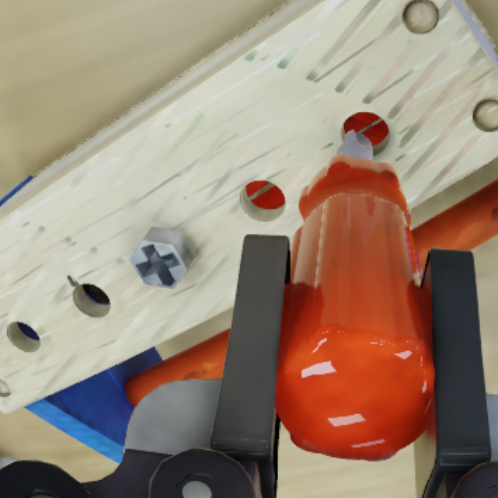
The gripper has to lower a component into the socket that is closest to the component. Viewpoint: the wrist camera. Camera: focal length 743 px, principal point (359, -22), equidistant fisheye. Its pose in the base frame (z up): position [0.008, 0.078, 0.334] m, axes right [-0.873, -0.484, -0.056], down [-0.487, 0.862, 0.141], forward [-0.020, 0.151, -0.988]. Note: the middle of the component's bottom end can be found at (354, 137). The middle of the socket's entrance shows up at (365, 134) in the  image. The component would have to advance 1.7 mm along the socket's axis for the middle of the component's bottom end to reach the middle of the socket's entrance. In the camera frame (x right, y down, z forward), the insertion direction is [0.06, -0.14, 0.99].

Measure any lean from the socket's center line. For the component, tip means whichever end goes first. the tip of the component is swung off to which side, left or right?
left

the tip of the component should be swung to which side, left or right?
right

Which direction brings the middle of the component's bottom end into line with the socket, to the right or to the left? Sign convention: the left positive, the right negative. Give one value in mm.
-3.0

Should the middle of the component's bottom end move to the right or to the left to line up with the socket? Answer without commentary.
right

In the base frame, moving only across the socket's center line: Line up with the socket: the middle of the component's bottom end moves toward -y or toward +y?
-y

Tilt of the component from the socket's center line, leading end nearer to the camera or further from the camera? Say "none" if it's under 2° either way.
further

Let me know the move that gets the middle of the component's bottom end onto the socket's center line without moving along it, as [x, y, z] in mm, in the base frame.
[-2.6, -1.8, 0.0]

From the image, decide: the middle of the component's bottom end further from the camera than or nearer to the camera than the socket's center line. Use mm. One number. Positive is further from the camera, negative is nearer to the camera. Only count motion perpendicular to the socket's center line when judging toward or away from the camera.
+0.8

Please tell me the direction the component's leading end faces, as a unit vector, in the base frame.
[0.03, 0.09, -1.00]

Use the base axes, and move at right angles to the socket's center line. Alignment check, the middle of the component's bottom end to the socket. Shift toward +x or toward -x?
-x
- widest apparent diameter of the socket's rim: 48 px
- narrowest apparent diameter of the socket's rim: 44 px
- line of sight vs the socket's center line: 20°
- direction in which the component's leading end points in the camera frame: [-0.01, -0.07, 1.00]
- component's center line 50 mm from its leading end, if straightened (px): (341, 208)
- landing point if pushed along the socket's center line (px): (354, 135)
